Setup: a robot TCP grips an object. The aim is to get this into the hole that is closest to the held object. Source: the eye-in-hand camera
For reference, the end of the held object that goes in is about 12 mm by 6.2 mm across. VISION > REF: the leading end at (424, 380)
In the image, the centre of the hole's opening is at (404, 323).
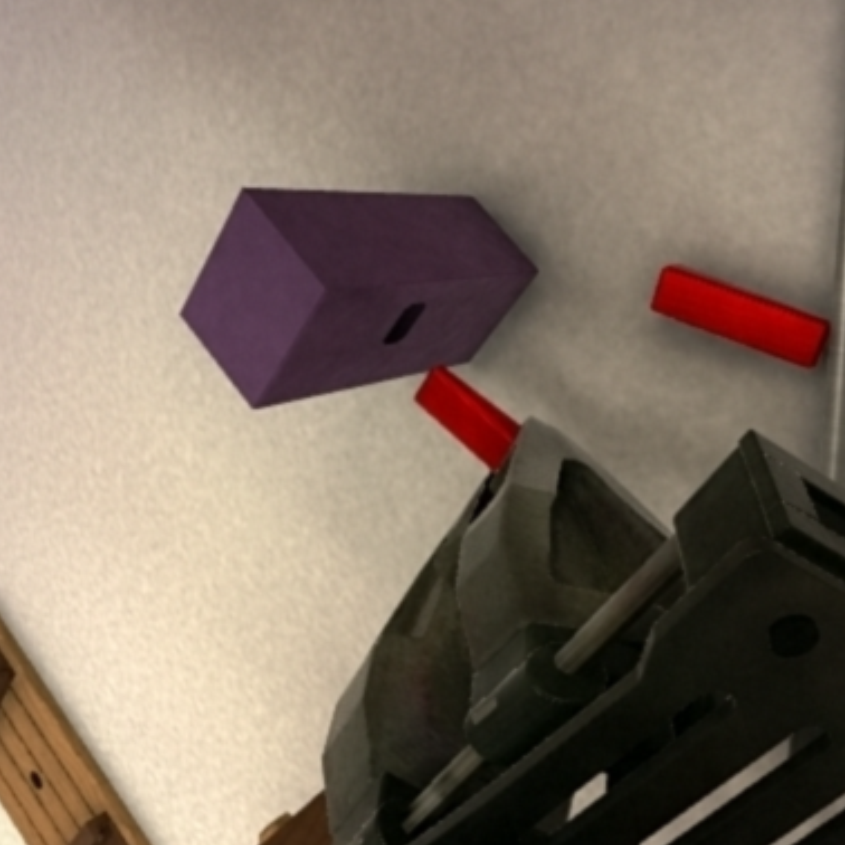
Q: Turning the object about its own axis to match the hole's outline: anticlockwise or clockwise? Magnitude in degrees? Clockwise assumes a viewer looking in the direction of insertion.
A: Clockwise, 1°
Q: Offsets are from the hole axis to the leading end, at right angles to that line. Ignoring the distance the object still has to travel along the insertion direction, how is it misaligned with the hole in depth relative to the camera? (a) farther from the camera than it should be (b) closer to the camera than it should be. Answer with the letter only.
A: a
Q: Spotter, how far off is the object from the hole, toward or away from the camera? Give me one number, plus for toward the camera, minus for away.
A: -5.5 mm
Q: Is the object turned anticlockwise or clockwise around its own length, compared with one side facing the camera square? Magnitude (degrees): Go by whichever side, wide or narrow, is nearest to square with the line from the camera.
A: Anticlockwise, 33°
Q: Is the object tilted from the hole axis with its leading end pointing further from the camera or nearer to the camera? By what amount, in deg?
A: Nearer, 9°
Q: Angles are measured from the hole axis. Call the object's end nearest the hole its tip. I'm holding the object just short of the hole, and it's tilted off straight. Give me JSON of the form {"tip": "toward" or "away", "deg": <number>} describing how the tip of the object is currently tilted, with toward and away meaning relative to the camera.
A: {"tip": "toward", "deg": 9}
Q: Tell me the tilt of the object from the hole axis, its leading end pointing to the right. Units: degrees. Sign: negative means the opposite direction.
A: -11
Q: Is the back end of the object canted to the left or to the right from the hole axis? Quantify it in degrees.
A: Right, 11°
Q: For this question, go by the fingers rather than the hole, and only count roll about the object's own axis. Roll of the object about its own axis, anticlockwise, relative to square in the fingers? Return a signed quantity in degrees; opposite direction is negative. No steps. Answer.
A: +4
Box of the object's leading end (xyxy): [411, 362, 438, 398]
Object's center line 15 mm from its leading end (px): (472, 420)
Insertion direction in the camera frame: [-0.63, -0.75, 0.19]
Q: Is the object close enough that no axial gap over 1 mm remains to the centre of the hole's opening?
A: No
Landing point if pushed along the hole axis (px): (394, 344)
